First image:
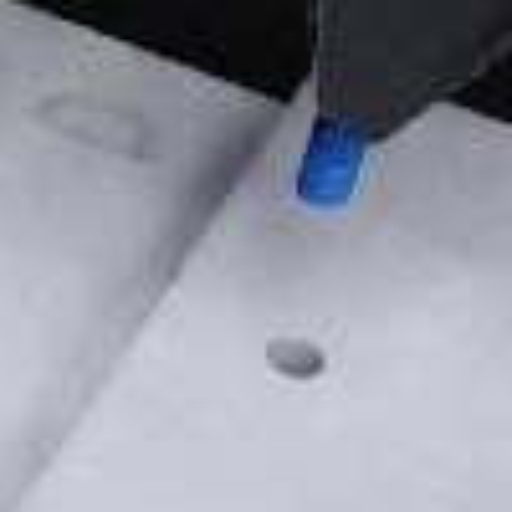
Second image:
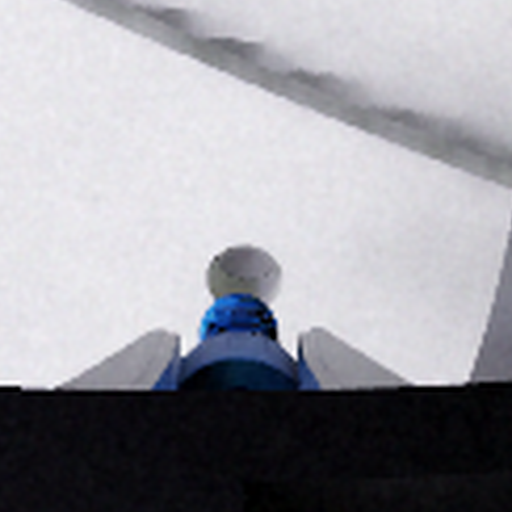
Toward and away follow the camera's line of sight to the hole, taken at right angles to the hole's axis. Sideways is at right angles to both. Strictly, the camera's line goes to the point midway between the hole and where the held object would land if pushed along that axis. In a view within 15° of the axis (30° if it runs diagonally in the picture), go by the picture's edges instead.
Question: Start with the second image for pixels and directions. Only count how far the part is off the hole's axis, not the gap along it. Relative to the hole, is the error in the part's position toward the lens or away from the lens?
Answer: Toward the lens

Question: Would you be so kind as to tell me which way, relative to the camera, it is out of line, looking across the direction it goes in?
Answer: Toward the camera

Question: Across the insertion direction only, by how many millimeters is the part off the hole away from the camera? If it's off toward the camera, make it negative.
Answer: -5 mm
